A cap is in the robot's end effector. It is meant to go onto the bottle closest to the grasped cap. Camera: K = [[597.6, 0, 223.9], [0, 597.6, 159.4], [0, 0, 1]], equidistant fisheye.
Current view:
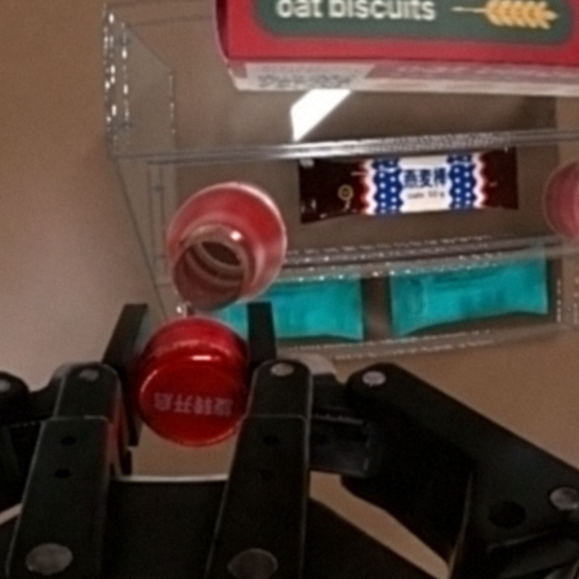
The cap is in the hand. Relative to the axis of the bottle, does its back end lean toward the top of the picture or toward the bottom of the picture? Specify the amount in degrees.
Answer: 10.9 degrees down
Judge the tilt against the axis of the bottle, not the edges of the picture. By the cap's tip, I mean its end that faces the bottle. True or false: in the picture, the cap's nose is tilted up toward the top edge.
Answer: True
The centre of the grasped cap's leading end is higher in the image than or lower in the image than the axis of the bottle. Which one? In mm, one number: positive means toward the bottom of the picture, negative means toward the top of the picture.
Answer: 16.8
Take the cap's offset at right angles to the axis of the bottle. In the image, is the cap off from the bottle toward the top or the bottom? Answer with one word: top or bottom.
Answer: bottom
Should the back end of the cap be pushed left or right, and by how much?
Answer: Left, 4.6°
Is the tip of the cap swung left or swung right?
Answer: It's swung left.
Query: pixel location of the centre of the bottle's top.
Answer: [208, 275]
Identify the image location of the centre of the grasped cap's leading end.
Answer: [196, 364]
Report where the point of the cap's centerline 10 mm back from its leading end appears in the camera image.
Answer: [195, 384]
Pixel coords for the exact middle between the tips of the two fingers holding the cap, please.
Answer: [200, 338]
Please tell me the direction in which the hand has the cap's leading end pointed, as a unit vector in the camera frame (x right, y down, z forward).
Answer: [0.00, -0.17, 0.99]
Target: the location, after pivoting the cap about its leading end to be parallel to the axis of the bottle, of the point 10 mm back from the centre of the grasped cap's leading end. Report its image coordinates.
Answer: [191, 377]
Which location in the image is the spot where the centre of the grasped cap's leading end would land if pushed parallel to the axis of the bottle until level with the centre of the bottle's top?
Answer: [211, 327]
